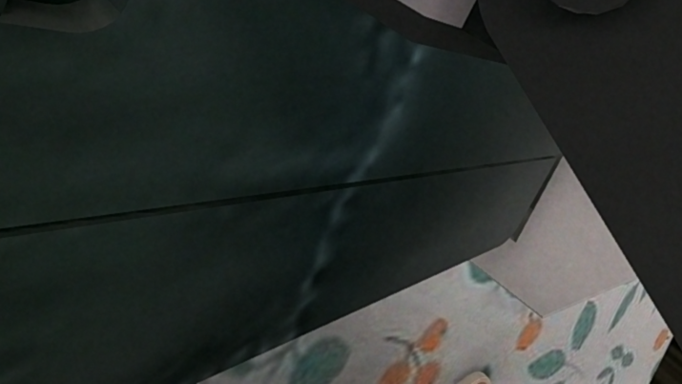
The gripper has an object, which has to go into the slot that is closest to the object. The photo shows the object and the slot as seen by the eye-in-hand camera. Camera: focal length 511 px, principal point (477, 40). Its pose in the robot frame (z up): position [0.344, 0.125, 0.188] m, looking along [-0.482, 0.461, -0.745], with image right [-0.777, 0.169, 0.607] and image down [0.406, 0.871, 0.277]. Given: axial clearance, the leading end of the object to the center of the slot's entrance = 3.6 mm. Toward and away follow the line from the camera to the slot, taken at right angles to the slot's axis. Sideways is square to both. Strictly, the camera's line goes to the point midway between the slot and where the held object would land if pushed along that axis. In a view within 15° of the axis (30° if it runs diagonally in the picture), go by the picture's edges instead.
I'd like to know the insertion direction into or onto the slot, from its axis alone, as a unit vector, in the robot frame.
[-0.75, 0.50, -0.43]

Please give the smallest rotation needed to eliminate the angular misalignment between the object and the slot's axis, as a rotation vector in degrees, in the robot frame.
[-6, -4, 5]

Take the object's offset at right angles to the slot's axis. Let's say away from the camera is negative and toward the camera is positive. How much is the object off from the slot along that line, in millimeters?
+1.4 mm

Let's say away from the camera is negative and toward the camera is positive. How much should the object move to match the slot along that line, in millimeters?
-1.4 mm

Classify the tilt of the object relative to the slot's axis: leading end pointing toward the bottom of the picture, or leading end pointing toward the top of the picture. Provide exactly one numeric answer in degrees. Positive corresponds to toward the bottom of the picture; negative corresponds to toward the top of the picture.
+9.1
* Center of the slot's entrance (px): (536, 140)
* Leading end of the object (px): (537, 142)
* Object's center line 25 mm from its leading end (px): (502, 144)
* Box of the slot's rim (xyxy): [468, 34, 612, 242]
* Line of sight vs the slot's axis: 20.0°
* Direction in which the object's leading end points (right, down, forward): [0.48, 0.15, 0.87]
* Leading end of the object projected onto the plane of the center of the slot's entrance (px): (541, 140)
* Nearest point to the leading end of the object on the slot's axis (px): (532, 142)
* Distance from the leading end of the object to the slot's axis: 1.6 mm
